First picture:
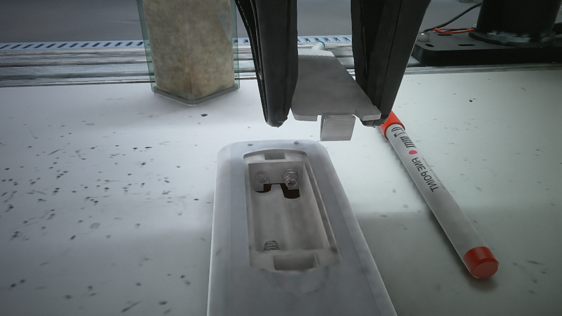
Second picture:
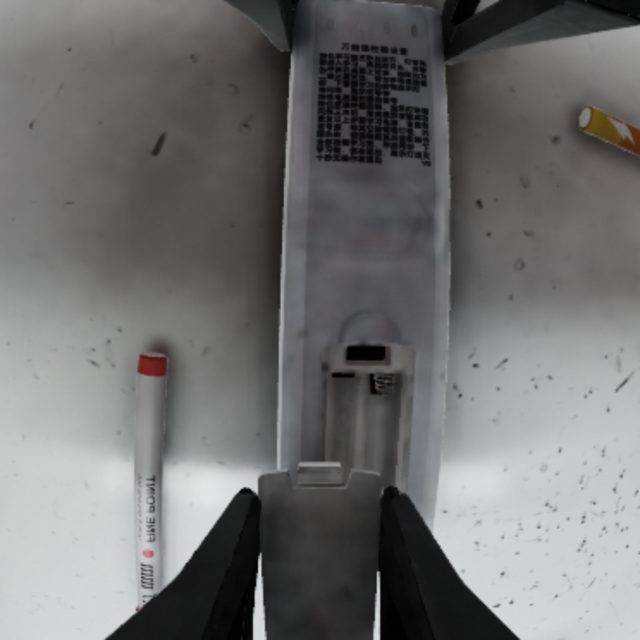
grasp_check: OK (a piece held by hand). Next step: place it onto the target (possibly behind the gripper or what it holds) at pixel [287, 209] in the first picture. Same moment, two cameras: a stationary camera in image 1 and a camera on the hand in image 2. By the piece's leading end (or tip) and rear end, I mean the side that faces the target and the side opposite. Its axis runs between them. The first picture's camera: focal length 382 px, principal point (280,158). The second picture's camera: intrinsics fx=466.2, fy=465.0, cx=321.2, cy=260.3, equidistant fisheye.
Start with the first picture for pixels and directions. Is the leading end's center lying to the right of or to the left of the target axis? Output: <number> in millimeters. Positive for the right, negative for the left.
+13
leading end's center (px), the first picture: (335,140)
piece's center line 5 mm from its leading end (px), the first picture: (337,125)
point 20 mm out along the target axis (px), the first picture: (288,155)
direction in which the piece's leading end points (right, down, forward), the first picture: [-0.06, 0.84, 0.54]
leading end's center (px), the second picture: (319,465)
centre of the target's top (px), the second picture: (363,434)
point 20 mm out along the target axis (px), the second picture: (375,462)
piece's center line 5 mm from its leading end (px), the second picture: (319,472)
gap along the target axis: 25 mm
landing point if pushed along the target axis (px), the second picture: (314,429)
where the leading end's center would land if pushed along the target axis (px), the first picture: (329,209)
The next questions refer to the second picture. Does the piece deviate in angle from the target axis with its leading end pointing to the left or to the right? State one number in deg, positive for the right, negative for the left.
+1
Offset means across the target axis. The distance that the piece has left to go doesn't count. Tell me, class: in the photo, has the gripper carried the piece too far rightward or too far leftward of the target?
It has carried it too far leftward.
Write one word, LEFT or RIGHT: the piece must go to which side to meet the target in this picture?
RIGHT
